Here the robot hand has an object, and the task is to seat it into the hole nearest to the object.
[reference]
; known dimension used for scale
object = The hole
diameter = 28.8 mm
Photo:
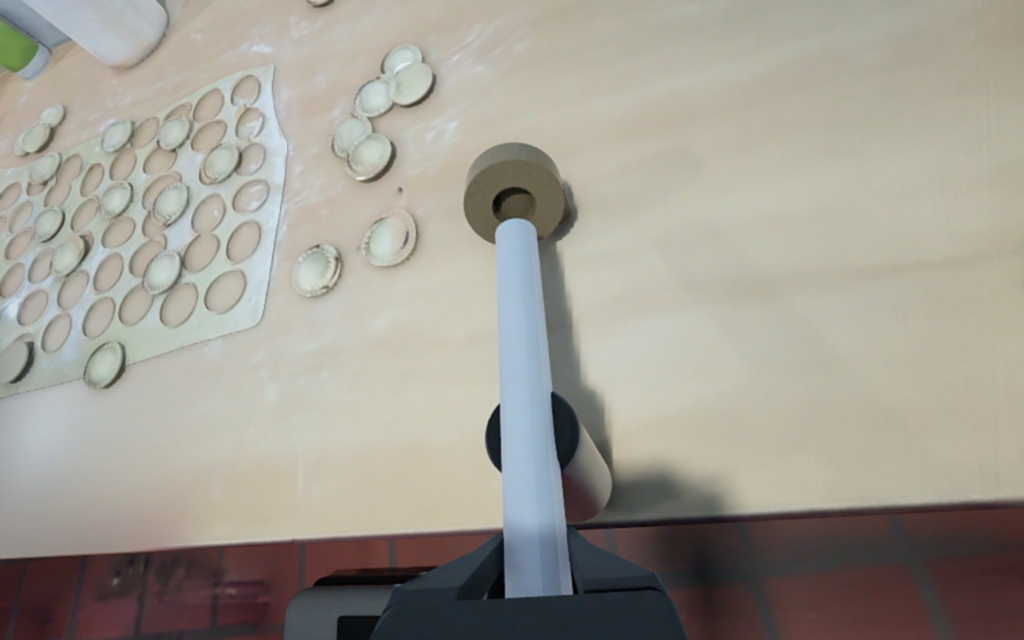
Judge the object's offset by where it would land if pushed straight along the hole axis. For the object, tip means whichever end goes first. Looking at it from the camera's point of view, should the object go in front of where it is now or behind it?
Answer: behind

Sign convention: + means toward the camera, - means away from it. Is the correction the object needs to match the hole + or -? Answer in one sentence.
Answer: The correction is -.

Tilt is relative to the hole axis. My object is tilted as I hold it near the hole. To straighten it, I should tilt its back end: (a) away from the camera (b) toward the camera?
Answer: b
